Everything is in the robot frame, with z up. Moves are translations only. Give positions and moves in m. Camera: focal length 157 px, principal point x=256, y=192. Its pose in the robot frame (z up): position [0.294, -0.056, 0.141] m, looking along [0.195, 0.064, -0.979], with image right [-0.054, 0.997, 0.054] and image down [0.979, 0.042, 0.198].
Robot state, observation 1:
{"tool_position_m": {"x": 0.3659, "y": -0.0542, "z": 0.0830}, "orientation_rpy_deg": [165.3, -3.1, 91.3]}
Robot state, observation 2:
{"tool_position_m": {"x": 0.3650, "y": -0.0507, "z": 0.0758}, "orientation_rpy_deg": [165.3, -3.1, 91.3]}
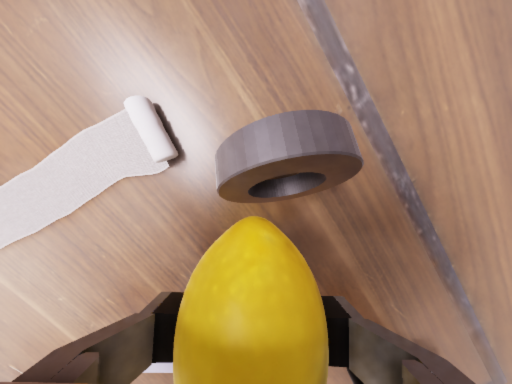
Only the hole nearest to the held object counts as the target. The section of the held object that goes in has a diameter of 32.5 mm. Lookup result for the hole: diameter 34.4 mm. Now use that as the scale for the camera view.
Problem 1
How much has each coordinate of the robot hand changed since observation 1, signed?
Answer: {"x": -0.0009, "y": 0.0035, "z": -0.0072}

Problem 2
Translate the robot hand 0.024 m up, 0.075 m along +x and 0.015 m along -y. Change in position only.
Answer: {"x": 0.0750, "y": -0.0150, "z": 0.0240}
